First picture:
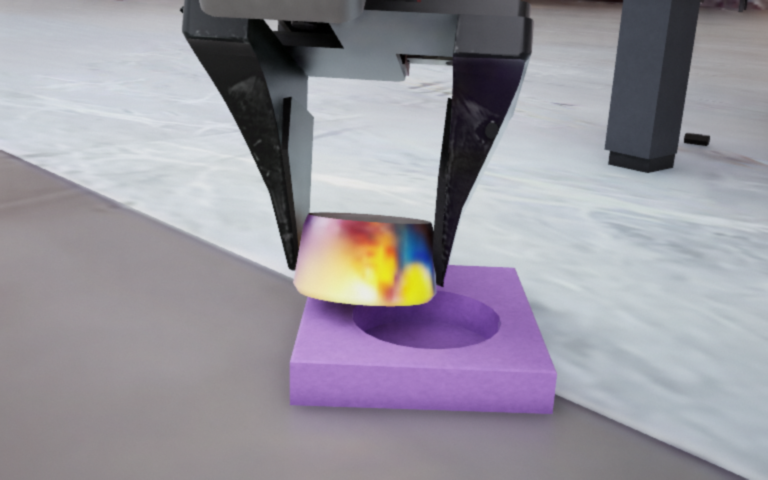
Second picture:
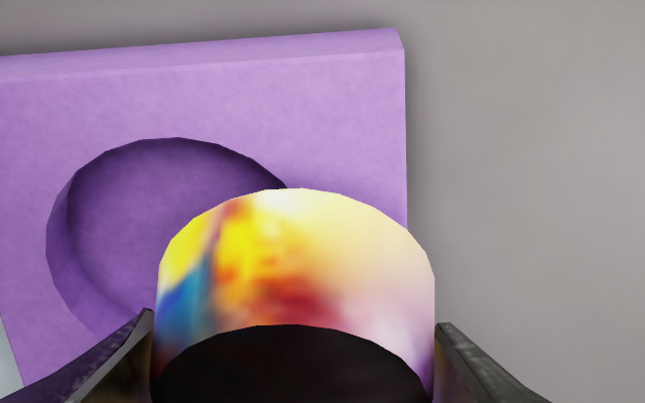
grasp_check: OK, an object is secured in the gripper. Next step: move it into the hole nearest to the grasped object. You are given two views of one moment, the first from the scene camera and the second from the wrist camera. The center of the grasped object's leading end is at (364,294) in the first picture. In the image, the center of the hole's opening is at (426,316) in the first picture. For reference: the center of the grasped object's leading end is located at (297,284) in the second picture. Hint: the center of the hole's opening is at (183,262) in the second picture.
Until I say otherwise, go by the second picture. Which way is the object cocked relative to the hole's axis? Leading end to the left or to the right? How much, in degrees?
left, 2 degrees
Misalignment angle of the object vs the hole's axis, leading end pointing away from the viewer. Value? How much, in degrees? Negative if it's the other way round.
-13
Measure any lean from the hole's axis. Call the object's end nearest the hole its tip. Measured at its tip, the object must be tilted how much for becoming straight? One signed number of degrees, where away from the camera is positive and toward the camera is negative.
+13°
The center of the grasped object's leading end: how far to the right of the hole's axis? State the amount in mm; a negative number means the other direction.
24
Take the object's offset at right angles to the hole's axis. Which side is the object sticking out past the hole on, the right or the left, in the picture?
right
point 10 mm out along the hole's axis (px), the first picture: (427,292)
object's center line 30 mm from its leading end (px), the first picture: (369,217)
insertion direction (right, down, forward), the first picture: [-0.04, 0.95, 0.31]
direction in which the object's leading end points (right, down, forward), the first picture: [-0.07, 0.99, 0.09]
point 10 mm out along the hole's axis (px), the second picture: (174,289)
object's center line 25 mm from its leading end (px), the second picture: (292,387)
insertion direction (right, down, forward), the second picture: [-0.01, -0.47, 0.88]
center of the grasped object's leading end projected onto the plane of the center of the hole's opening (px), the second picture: (297,265)
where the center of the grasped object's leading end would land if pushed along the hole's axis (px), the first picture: (363,311)
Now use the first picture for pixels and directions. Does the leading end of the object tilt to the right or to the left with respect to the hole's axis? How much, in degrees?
left, 1 degree
